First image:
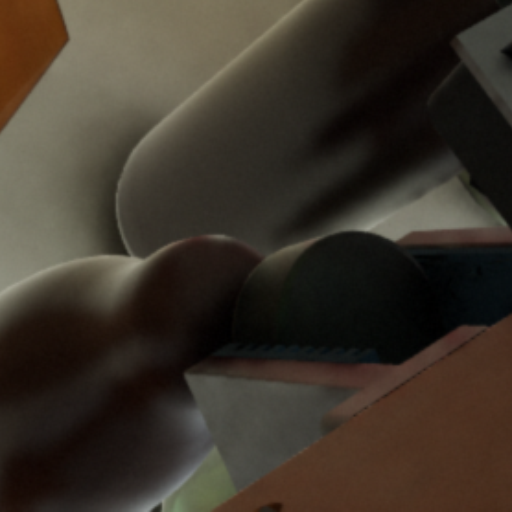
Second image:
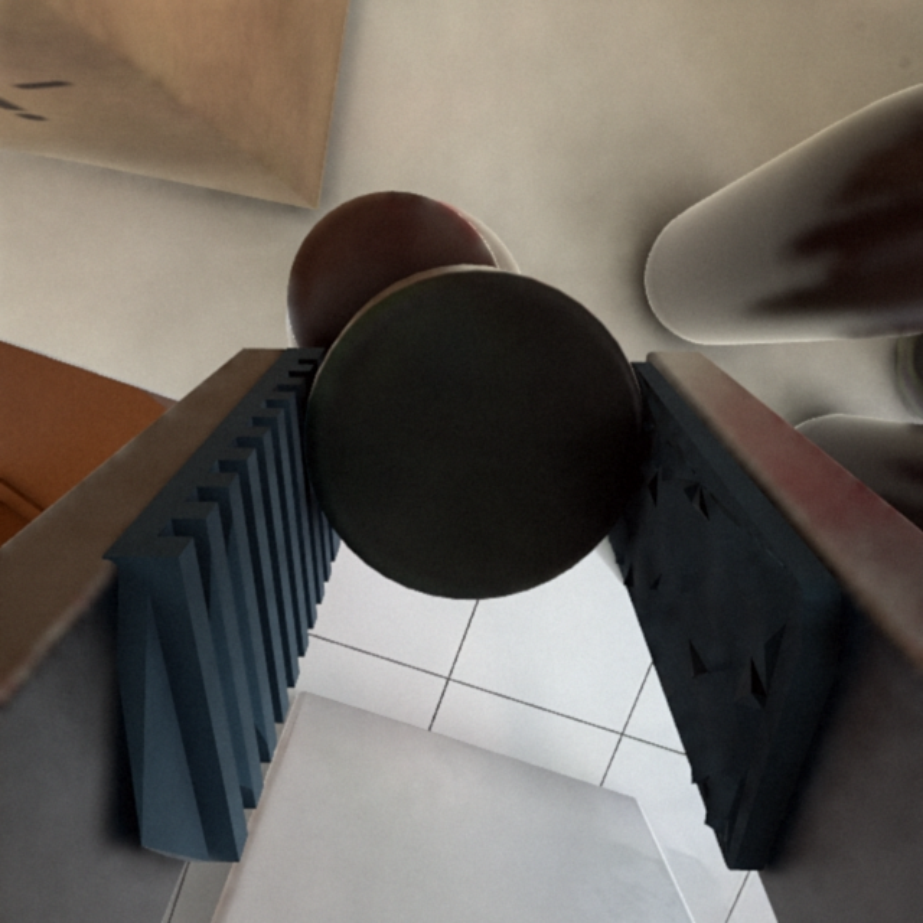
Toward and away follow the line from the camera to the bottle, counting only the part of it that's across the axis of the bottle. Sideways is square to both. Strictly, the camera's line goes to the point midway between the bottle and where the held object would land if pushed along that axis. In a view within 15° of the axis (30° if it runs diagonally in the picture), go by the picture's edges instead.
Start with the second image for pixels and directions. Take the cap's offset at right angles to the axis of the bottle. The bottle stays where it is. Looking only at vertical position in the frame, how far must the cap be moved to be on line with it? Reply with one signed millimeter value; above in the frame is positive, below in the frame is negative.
+12.2 mm

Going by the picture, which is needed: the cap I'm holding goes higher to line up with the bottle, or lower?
higher

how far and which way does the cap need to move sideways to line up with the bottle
8.0 mm left

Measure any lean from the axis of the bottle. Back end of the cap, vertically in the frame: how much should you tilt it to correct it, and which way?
9°, up

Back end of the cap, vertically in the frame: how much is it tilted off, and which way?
9°, down

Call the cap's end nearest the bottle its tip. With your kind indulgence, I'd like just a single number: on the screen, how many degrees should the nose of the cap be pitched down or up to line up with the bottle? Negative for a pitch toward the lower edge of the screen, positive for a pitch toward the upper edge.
-9°

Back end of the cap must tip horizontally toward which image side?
Left

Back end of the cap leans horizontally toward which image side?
Right
